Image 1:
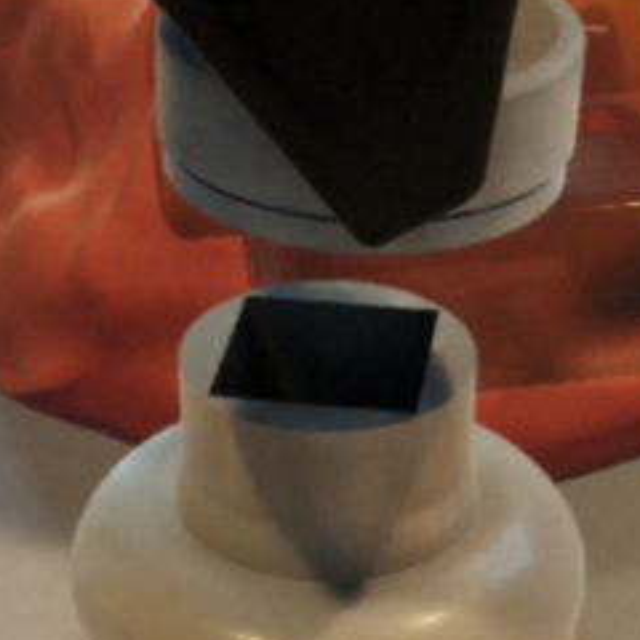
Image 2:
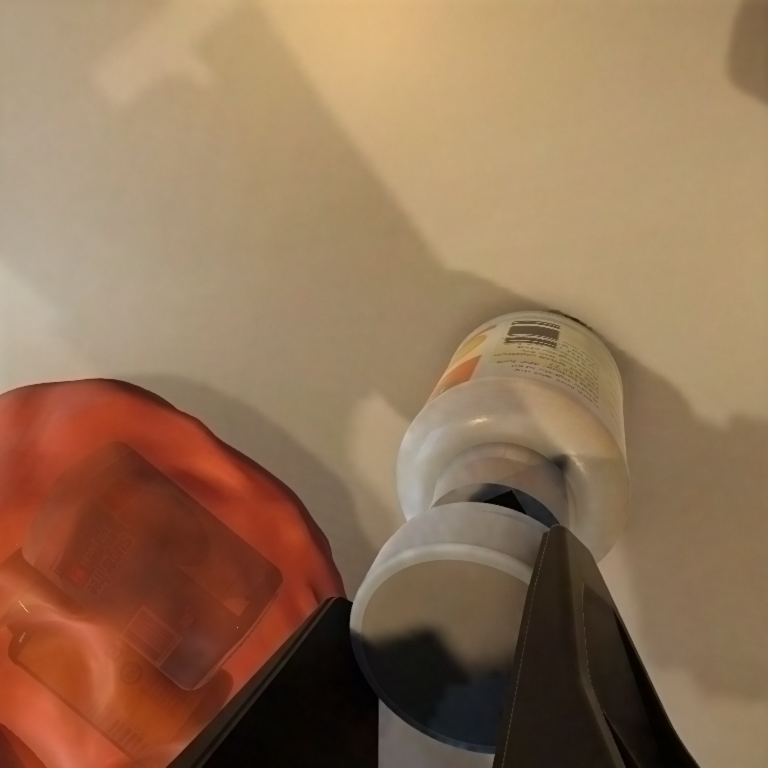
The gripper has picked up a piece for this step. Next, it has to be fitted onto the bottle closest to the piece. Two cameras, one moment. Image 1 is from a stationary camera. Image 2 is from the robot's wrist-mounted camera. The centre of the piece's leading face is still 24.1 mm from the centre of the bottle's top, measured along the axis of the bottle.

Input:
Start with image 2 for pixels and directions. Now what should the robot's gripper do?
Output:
Move the piece 6.2 mm farther from the camera. Then slide it straight on.
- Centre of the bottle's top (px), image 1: x=327, y=351
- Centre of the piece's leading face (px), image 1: x=364, y=160
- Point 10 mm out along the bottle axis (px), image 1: x=327, y=266
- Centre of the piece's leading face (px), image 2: x=483, y=599
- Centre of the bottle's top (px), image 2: x=492, y=548
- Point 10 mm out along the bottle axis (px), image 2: x=485, y=577
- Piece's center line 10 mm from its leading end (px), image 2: x=472, y=637
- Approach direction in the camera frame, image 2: [0.29, -0.35, 0.89]
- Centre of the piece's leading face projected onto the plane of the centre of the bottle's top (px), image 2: x=501, y=525
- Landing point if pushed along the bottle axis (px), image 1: x=361, y=377
